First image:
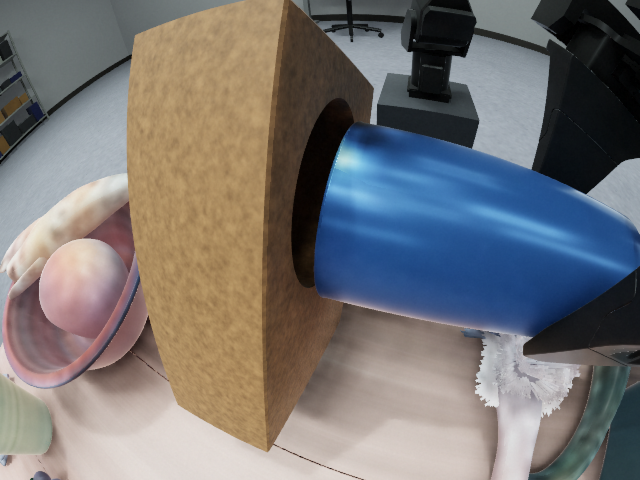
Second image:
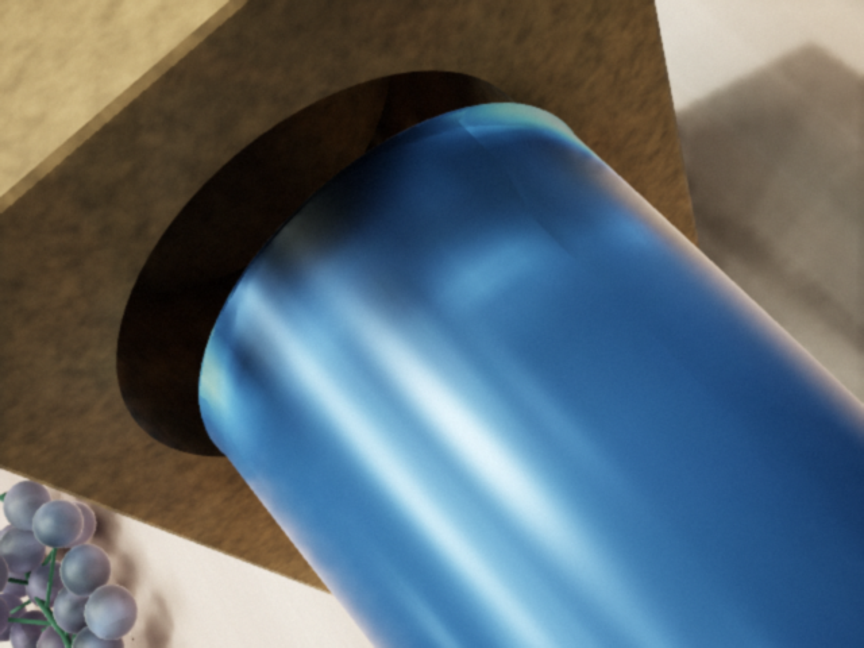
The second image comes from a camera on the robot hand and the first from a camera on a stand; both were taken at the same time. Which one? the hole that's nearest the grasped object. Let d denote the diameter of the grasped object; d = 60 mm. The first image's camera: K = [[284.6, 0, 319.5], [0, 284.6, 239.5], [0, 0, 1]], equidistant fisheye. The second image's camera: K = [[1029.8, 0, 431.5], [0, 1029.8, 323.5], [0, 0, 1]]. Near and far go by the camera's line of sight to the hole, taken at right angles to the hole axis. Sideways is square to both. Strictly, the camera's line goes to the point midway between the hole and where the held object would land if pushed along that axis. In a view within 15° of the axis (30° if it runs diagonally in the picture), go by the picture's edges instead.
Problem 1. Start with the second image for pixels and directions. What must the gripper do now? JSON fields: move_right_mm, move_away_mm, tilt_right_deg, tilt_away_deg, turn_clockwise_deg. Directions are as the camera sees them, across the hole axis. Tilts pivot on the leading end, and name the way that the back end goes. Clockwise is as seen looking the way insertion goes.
{"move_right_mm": -4.2, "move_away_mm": -5.5, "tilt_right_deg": -1, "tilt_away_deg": -1, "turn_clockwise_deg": 0}
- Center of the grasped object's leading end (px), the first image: (344, 210)
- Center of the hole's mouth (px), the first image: (332, 194)
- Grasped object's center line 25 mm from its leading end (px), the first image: (417, 226)
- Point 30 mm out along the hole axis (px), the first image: (425, 212)
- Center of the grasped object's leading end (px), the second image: (404, 299)
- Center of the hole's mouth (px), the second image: (347, 284)
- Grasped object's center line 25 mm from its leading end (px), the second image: (528, 434)
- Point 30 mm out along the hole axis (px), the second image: (492, 454)
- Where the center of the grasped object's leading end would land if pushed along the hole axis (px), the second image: (387, 280)
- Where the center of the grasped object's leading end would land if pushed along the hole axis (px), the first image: (334, 208)
